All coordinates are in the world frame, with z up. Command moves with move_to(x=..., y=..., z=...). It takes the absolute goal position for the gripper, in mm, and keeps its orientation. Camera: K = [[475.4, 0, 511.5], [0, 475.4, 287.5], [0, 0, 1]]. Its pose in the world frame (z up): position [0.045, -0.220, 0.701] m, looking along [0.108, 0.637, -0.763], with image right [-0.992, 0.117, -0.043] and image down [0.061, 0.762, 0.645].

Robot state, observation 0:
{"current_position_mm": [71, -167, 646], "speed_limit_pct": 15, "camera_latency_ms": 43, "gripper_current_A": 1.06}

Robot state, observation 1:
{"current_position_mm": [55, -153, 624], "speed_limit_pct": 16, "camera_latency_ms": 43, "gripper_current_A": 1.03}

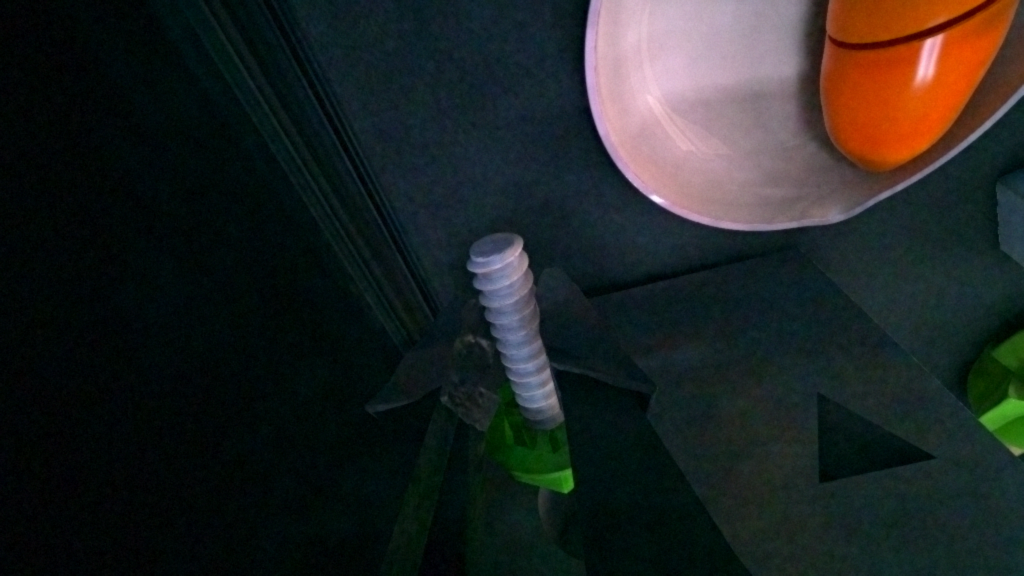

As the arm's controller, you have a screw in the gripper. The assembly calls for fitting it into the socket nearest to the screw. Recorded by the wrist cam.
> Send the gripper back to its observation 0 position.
move_to(x=71, y=-167, z=646)

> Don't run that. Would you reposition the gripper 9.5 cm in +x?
move_to(x=150, y=-153, z=624)

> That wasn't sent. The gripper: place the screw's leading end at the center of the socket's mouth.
move_to(x=45, y=-128, z=625)
